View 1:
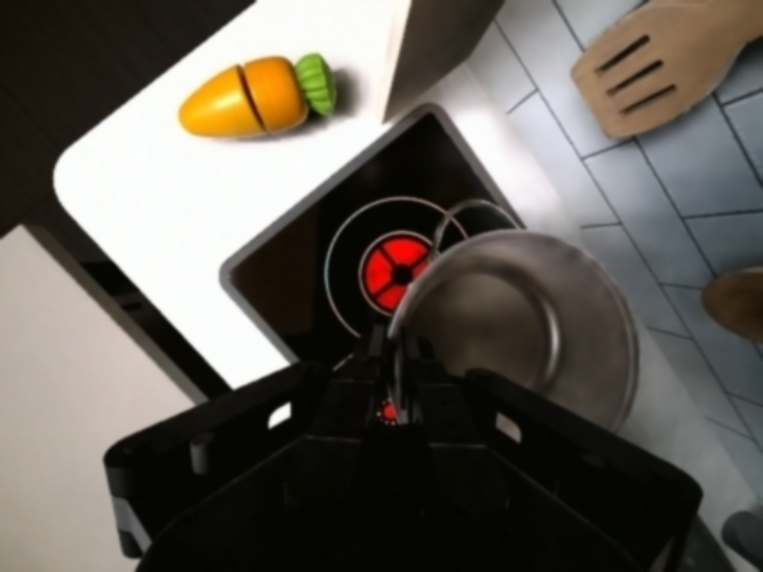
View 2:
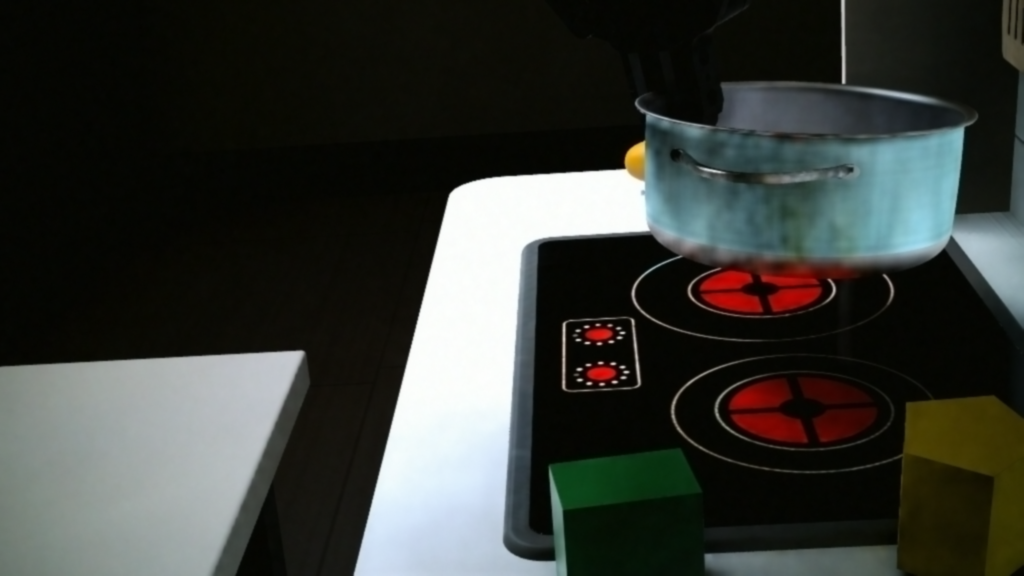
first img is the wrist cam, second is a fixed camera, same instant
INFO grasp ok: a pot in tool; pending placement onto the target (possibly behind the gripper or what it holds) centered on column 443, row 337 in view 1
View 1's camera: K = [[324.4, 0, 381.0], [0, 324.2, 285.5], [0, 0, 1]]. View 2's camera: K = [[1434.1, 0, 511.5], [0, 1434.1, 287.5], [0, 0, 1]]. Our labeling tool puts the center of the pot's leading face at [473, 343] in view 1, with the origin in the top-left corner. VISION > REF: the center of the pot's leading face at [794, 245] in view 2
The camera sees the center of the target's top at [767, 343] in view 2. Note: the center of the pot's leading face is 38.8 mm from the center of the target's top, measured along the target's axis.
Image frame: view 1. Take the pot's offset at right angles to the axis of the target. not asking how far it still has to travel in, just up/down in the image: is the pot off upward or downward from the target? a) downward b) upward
b
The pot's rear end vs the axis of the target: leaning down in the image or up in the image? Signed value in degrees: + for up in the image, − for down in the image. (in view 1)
+7
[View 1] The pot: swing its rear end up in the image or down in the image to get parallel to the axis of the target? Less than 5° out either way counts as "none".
down
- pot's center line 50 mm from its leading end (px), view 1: [515, 360]
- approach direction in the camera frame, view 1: [-0.10, -0.11, 0.99]
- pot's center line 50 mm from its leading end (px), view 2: [802, 113]
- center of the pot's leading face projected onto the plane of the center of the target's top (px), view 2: [794, 340]
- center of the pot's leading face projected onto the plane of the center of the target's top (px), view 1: [453, 328]
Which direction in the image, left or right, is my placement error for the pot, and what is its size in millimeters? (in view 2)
Right, 10.1 mm
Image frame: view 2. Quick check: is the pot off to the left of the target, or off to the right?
It's off to the right.
